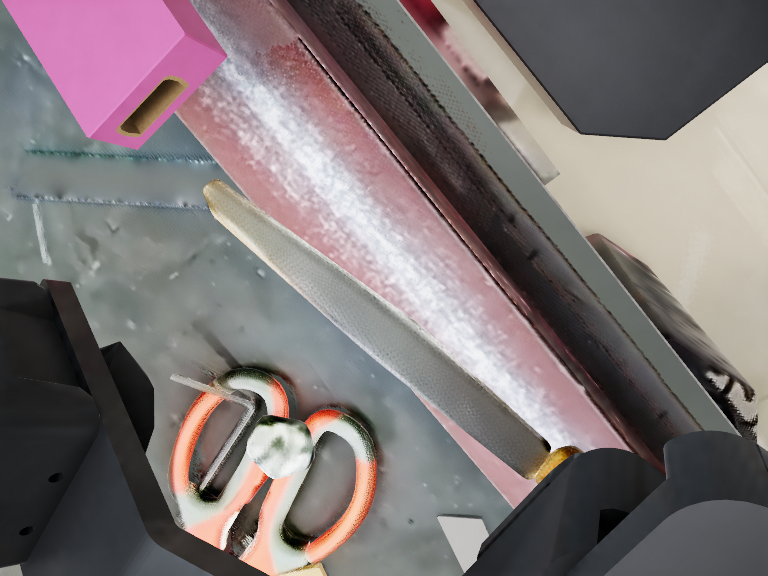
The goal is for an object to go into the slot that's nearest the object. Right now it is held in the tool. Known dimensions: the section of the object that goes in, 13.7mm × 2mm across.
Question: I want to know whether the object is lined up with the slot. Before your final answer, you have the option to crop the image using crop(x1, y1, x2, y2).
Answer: crop(0, 0, 440, 440)
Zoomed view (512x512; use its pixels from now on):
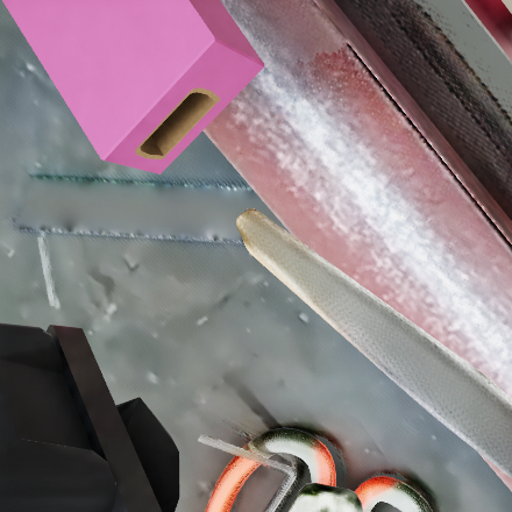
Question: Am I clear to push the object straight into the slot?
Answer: No. Swing the object's rear end 15.8° to the left, pivoting on its leading end. Twist it 22.5° clockwise, as seen from its rear end. Then guide it straight in.
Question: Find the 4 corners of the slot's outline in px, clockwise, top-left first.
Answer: (194, 89), (217, 99), (161, 157), (136, 150)
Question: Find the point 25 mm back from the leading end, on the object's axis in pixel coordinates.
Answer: (322, 285)
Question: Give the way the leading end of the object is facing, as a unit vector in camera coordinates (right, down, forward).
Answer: [-0.77, -0.62, 0.17]
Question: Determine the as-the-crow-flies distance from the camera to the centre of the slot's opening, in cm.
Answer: 18.4 cm
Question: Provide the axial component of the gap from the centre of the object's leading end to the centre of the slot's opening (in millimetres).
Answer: 25.1 mm
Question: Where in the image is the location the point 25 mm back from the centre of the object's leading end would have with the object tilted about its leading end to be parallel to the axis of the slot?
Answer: (298, 307)
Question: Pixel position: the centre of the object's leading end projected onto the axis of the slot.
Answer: (234, 212)
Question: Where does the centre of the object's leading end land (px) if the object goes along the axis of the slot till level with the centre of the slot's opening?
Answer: (181, 129)
